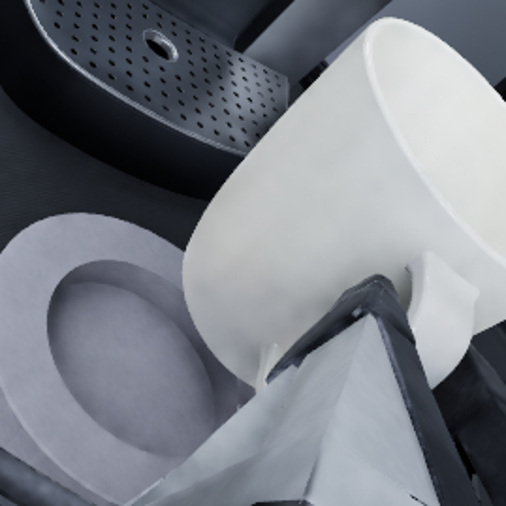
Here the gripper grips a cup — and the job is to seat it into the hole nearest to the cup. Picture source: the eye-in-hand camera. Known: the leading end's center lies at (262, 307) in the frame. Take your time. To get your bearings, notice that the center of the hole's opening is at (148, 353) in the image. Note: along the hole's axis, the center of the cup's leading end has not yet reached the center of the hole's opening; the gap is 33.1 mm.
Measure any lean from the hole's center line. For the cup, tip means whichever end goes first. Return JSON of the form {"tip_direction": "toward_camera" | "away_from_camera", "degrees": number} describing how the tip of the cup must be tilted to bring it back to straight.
{"tip_direction": "toward_camera", "degrees": 7}
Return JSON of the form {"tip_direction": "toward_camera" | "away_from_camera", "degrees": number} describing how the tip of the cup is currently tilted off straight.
{"tip_direction": "away_from_camera", "degrees": 7}
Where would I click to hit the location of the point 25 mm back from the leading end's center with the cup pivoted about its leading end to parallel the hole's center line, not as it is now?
(316, 260)
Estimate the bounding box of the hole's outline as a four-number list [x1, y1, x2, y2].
[46, 260, 238, 456]
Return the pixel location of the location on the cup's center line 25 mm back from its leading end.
(316, 268)
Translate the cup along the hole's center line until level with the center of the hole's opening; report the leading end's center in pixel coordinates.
(201, 360)
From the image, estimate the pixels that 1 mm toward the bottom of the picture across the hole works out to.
3.3
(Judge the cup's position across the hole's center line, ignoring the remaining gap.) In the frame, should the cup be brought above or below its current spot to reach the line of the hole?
Above
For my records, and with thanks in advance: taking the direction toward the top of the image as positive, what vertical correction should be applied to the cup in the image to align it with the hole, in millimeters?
+13 mm
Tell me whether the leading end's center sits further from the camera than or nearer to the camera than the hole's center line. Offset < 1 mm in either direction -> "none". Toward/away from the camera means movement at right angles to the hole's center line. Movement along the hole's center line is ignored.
Further
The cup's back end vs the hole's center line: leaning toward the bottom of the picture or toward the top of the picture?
Down
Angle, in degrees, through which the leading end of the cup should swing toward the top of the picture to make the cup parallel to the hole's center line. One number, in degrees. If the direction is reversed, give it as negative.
-4
